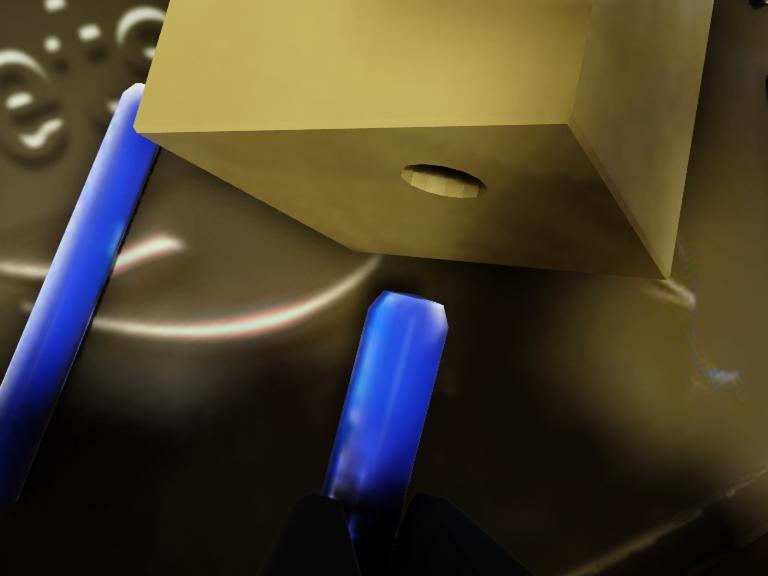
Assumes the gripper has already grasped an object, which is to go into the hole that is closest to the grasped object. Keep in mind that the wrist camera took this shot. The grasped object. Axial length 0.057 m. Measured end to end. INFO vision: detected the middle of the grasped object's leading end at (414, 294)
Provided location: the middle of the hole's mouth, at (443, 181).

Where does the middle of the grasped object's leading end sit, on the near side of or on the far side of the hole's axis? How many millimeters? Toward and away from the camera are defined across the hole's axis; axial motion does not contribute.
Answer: 3 mm to the near side
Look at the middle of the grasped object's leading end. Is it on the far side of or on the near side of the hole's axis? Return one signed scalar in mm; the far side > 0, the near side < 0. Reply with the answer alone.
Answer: -3
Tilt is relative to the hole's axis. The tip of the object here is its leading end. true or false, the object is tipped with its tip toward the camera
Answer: true
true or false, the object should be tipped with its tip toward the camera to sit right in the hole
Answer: false
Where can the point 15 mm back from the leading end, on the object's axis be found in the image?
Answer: (371, 467)
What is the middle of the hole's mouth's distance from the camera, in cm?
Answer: 6.4 cm
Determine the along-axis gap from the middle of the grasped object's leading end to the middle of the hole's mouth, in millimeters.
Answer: 11
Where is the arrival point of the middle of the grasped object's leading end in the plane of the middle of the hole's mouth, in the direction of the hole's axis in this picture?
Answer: (441, 170)
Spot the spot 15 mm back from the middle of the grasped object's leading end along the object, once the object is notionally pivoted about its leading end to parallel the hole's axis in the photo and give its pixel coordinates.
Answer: (375, 473)
